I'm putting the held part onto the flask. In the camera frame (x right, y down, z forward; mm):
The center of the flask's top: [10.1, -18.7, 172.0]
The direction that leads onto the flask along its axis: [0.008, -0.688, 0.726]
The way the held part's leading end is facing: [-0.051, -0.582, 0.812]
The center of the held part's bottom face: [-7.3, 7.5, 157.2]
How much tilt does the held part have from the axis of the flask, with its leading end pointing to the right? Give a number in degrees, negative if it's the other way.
-3
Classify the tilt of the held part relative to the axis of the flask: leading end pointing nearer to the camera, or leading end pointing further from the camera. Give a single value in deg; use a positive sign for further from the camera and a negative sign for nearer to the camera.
8
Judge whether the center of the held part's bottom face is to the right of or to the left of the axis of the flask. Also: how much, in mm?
17.1 mm left
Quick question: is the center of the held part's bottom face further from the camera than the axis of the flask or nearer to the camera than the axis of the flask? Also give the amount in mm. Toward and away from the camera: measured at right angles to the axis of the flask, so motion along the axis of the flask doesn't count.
8.8 mm further
